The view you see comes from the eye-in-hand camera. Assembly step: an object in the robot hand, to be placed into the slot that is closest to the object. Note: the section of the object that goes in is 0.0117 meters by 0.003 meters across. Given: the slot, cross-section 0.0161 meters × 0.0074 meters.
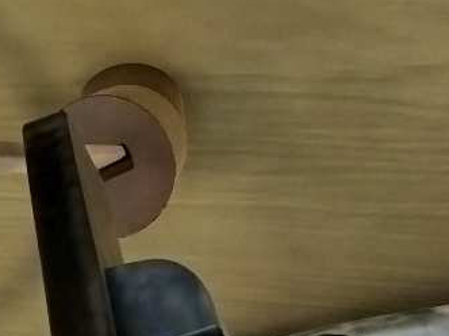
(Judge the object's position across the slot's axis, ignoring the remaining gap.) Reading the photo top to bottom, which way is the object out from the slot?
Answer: Toward the top
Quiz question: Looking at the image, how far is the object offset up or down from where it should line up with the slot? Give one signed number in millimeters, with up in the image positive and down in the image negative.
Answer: +2.6 mm
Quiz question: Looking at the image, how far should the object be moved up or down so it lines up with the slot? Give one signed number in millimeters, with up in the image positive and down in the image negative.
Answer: -2.6 mm
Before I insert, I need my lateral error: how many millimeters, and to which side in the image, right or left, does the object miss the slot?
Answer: 1.5 mm, right
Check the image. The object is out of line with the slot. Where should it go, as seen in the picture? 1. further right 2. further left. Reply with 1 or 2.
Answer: 2
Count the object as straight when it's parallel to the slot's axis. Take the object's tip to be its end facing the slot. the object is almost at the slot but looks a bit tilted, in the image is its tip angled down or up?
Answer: its tip is angled down.
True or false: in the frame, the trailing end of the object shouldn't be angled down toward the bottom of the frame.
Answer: False
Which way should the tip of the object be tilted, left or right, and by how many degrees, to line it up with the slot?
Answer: Left, 3 degrees
